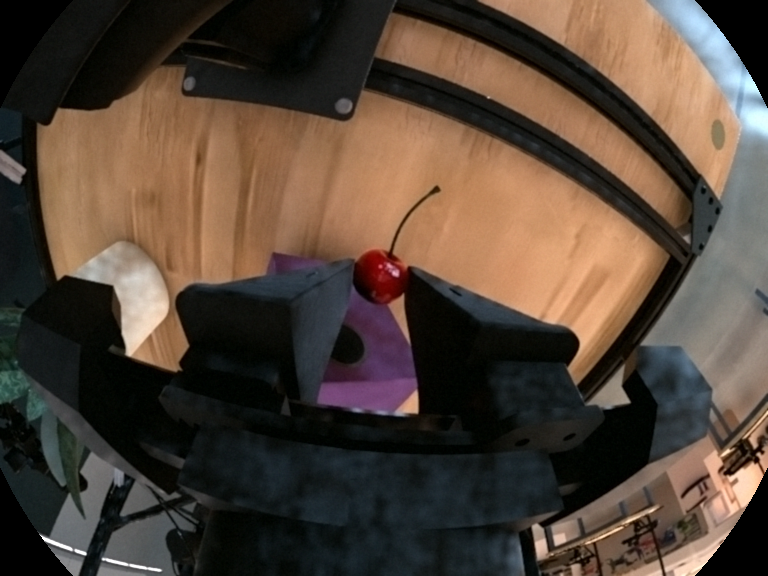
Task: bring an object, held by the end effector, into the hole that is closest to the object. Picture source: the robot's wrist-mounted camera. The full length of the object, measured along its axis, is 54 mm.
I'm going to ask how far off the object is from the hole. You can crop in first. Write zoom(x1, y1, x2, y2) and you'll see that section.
zoom(200, 130, 470, 400)
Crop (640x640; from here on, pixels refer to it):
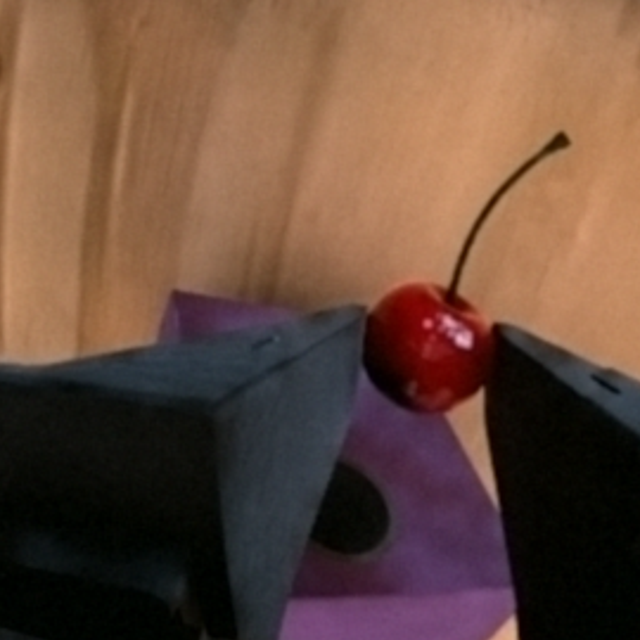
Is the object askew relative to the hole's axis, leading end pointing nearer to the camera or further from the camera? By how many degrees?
nearer, 8°
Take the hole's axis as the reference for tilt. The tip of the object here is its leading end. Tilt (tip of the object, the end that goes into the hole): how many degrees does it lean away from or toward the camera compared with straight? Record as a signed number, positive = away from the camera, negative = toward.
-8°
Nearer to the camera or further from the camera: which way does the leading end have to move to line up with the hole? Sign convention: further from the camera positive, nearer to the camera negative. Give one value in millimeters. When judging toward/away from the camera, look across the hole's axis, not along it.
+2.2
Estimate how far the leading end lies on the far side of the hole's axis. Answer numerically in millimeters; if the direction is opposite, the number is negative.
-2.2
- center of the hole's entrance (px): [337, 503]
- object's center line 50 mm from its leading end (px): [540, 146]
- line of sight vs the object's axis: 66°
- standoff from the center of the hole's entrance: 31.7 mm
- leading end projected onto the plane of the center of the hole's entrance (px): [333, 509]
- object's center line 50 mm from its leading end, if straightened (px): [543, 151]
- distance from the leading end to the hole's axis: 2.2 mm
